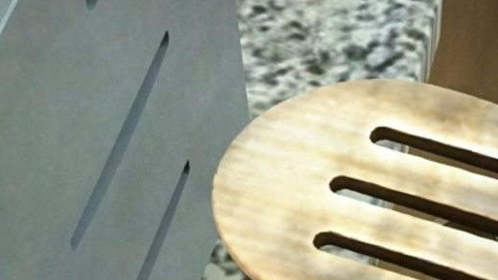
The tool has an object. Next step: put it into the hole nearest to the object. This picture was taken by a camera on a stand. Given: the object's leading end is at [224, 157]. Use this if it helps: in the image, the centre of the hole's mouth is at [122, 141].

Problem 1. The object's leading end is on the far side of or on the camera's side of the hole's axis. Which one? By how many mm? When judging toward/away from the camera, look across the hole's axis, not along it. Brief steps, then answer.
Leading end at [224, 157], hole at [122, 141]
Gap along the axis ≈ 22.9 mm
Pushed straight in, it lands at [115, 135]
Its miss has a component of 7.9 px towards the camera
Scale that way ≈ 1.57 px/mm
Offset = 7.9 / 1.57 = 5.0 mm
Answer: Camera's side, 5.0 mm
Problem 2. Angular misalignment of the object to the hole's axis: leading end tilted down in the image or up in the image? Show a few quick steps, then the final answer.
Leading end at [224, 157]
50 mm back along its center line: [465, 224]
If it were straight, that would be at [476, 207]
The difference has a component of 18.7 px down in the image
At about 5.36 px/mm, that's 18.7 / 5.36 = 3.5 mm
Its rear end leans asin(3.5 / 50) = 4° that way, so its leading end points up in the image
Answer: Up
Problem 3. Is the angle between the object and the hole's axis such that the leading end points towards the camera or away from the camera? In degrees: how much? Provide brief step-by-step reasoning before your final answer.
If it were straight, the object would be seen about 75° from end-on
It's seen about 68° from end-on
Its rear end leans 75 - 68 = 7° towards the camera, so its leading end points away from the camera
Answer: Away, 7°
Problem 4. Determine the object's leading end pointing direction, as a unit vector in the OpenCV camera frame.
[-0.88, -0.26, 0.41]
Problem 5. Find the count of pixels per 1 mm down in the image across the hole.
4.9
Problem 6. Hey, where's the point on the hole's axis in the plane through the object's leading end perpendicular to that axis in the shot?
[230, 162]
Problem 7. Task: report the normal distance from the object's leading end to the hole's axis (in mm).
5.1 mm
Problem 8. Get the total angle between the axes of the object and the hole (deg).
8°
